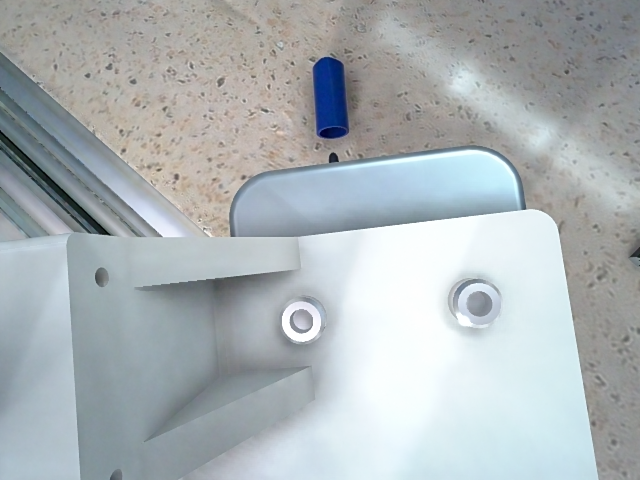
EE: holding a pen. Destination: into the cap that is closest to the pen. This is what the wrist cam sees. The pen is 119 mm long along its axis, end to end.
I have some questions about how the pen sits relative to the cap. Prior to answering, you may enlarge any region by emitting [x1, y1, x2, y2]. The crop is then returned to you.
[280, 70, 380, 170]
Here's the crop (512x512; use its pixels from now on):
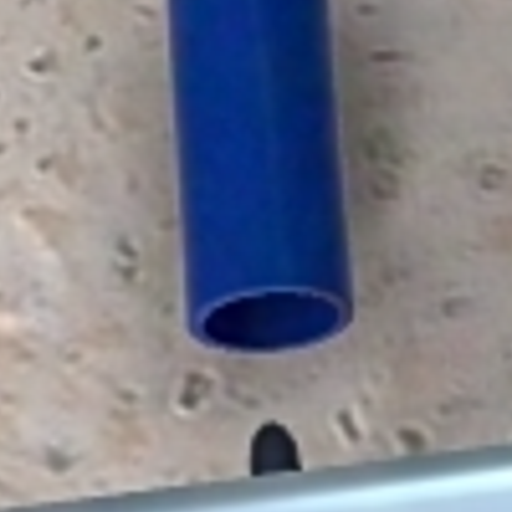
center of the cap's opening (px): [270, 321]
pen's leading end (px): [270, 422]
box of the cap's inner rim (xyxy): [202, 292, 339, 348]
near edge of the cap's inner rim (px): [269, 293]
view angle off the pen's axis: 74.3 deg
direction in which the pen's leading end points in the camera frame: [-0.09, -0.99, 0.04]
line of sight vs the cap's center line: 67.6 deg
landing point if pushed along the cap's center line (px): [260, 284]
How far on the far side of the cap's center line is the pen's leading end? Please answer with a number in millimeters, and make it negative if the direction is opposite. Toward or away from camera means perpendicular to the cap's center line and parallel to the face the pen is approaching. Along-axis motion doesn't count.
-8.2
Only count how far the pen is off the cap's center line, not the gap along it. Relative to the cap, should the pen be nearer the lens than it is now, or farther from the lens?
Farther
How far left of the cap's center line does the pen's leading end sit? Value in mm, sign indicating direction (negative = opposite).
0.7
